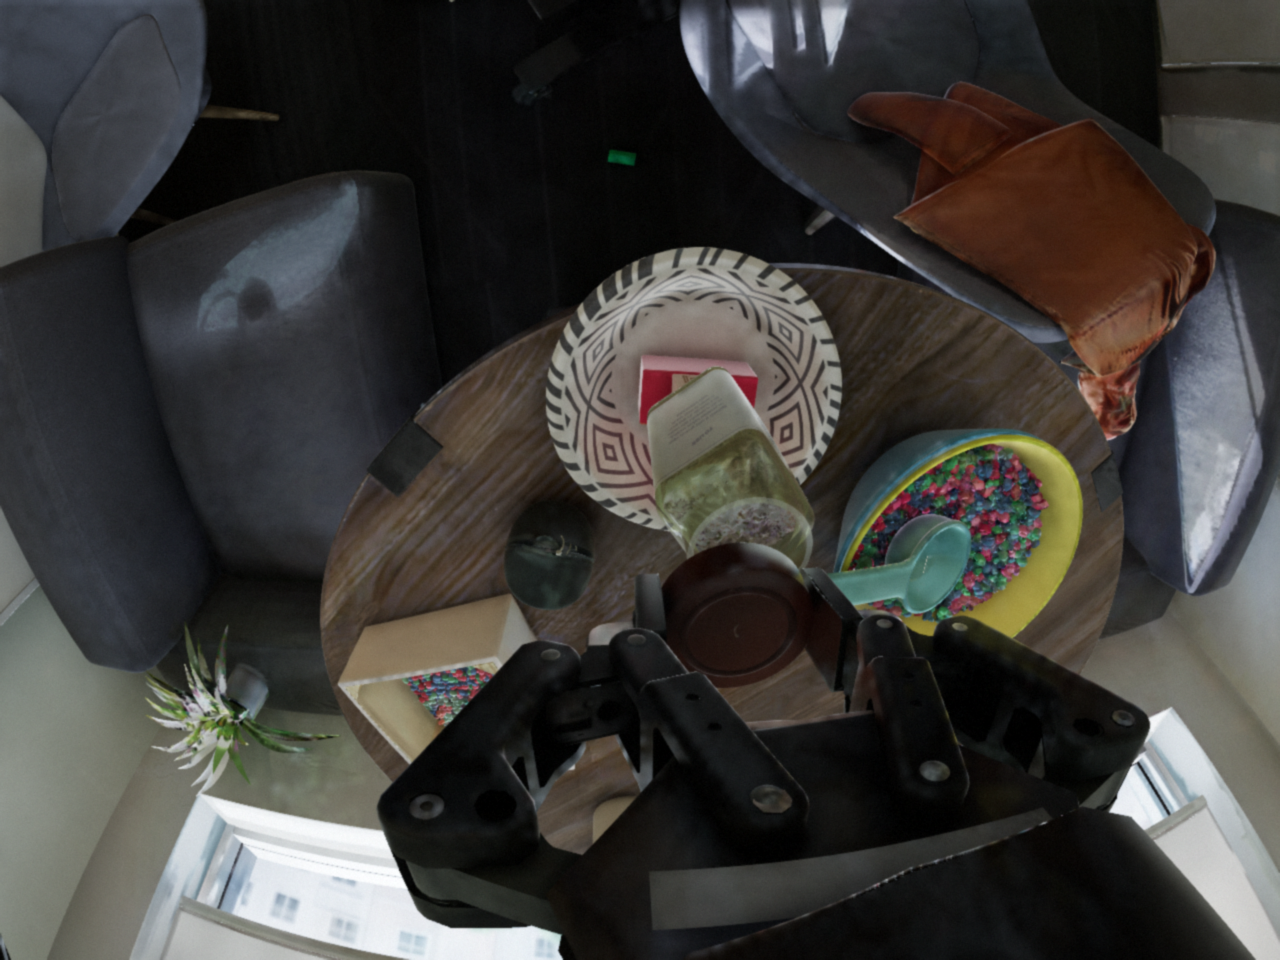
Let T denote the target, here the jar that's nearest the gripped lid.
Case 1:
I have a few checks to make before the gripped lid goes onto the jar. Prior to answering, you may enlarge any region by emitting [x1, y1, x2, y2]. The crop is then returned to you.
[590, 350, 890, 650]
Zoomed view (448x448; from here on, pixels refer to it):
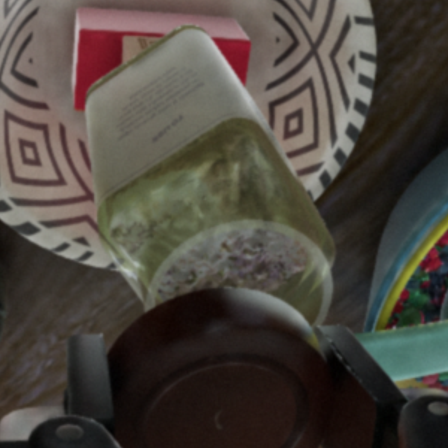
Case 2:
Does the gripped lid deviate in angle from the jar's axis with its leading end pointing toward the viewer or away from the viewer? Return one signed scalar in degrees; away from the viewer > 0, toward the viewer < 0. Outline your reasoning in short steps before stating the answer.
If it were straight, the gripped lid would be seen about 42° from end-on
It's seen about 41° from end-on
Its back end leans 42 - 41 = 1° toward the viewer, so its leading end points away from the viewer
=> 1
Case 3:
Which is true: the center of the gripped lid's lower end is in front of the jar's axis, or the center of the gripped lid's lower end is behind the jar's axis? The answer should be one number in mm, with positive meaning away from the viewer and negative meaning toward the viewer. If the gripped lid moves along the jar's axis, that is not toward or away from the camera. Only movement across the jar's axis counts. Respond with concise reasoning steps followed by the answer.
Leading end at (210, 382), jar at (240, 303)
Gap along the axis ≈ 10.6 mm
Pushed straight on, it lands at (202, 349)
Its miss has a component of 33.6 px away from the viewer
Scale that way ≈ 3.83 px/mm
Offset = 33.6 / 3.83 = 8.8 mm
=> 8.8
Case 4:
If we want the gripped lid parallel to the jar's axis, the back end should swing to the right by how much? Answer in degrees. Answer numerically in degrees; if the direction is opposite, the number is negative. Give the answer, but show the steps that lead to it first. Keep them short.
Leading end at (210, 382)
10 mm back along its center line: (219, 416)
If it were straight, that would be at (218, 417)
The difference has a component of 0.9 px to the right
At about 5.35 px/mm, that's 0.9 / 5.35 = 0.2 mm
Its back end leans asin(0.2 / 10) = 1° that way, so its leading end points to the left
=> -1
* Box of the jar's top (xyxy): [145, 220, 332, 376]
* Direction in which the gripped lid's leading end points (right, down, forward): [-0.04, -0.46, 0.89]
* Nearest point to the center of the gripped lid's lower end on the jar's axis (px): (251, 335)
